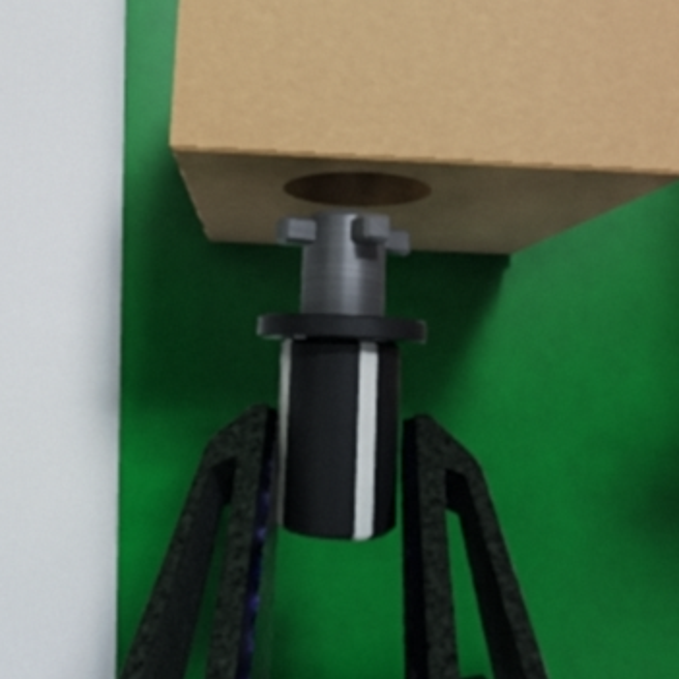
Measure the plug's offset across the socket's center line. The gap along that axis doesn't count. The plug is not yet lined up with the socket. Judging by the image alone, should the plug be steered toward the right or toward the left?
Toward the right
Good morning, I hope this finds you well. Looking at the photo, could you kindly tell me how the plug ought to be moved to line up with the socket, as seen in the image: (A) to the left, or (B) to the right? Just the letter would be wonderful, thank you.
B
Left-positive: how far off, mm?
1.7 mm
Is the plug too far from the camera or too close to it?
Too close to the camera, by 13.3 mm.
